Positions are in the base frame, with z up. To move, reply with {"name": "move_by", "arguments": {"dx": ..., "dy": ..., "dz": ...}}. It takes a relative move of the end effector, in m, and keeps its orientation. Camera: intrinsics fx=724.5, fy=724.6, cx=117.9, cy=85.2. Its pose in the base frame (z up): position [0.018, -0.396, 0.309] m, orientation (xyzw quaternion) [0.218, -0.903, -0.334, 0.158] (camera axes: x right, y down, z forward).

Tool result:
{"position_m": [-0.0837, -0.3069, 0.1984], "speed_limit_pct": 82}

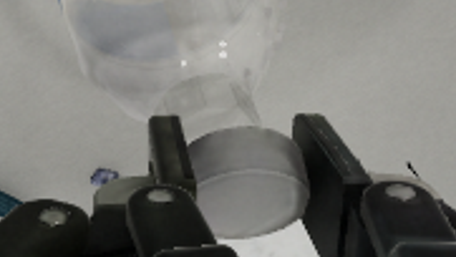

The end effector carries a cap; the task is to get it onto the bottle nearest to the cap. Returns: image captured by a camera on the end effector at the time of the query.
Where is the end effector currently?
[-0.0837, -0.3069, 0.1984]
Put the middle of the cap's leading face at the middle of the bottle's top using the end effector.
{"name": "move_by", "arguments": {"dx": 0.0043, "dy": 0.0010, "dz": -0.0075}}
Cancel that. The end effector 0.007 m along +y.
{"name": "move_by", "arguments": {"dx": 0.0000, "dy": 0.0070, "dz": 0.0000}}
